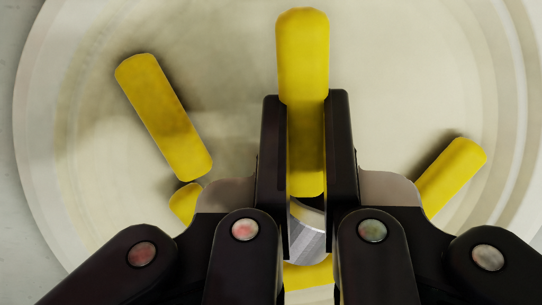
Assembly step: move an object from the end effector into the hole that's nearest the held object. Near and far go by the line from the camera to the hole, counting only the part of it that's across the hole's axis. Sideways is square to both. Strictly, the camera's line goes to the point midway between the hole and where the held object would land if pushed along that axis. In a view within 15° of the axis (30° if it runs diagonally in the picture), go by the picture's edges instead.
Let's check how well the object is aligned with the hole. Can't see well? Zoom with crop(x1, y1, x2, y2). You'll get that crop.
crop(210, 0, 470, 260)
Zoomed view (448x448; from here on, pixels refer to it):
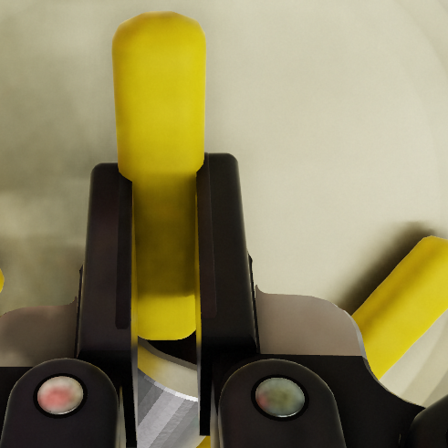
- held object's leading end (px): [163, 330]
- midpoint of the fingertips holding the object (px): [161, 209]
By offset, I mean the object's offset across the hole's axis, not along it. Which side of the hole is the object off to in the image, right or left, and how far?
Left, 2.5 mm
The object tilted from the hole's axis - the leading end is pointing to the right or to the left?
right
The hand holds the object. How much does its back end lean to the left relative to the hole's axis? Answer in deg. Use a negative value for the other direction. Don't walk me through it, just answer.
25
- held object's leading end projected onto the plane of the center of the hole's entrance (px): [159, 336]
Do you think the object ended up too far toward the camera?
Yes
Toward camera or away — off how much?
4.2 mm toward the camera.
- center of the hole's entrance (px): [178, 333]
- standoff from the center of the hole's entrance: 1.7 mm
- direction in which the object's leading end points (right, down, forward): [0.06, 0.80, 0.60]
